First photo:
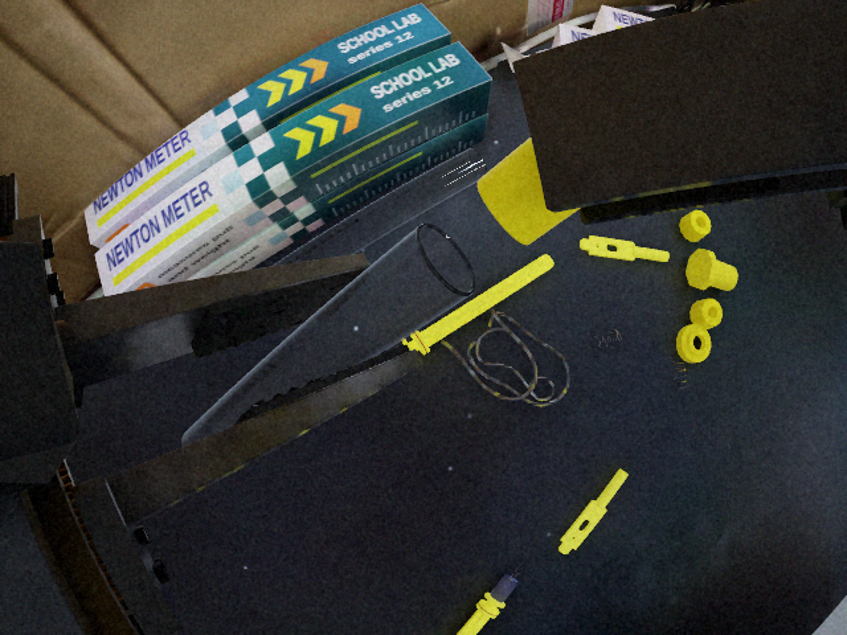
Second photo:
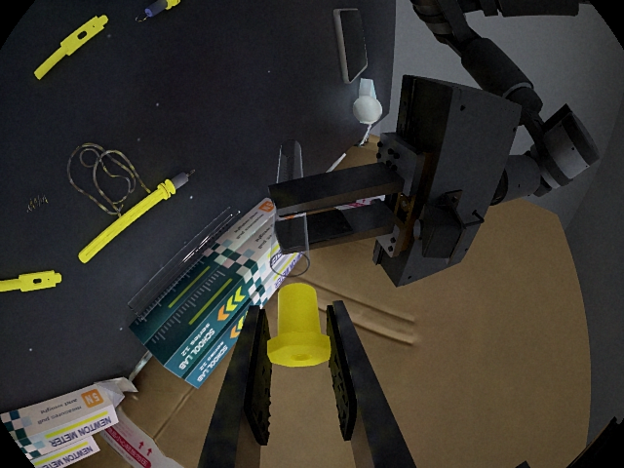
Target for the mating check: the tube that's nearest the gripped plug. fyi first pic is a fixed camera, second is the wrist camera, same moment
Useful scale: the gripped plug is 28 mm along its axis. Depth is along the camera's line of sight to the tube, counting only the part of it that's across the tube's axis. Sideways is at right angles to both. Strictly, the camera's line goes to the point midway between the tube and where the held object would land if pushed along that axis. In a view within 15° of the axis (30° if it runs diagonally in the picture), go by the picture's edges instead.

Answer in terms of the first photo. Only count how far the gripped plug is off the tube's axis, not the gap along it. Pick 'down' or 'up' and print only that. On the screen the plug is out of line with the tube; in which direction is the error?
up
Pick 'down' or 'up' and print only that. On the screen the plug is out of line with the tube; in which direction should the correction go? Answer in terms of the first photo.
down
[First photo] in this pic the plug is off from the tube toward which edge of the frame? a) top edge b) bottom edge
a
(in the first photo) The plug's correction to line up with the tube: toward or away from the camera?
Away
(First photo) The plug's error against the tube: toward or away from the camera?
Toward
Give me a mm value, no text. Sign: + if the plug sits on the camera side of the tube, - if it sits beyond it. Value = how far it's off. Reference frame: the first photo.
3
